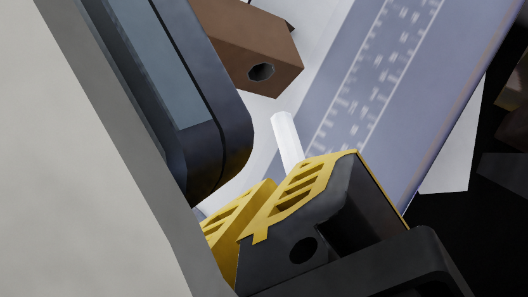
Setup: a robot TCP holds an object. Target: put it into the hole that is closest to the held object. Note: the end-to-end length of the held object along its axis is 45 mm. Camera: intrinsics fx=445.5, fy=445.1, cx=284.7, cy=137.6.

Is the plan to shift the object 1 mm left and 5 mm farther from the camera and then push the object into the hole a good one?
No. Tilt the object's back end 4° right and 5° farther from the camera, pivoting on its leading end. Then make that move, and push it straight in.
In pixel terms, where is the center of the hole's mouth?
(261, 72)
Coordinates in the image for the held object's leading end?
(281, 118)
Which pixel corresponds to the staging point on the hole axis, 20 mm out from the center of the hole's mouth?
(273, 108)
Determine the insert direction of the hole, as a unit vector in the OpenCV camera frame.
[-0.28, -0.80, 0.52]
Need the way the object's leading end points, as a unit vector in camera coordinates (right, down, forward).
[-0.20, -0.78, 0.60]
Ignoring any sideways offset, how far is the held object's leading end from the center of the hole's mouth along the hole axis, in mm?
29 mm
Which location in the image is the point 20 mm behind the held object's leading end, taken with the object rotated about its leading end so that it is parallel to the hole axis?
(296, 162)
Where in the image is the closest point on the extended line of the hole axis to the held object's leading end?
(280, 126)
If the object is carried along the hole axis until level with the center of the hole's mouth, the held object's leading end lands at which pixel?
(261, 63)
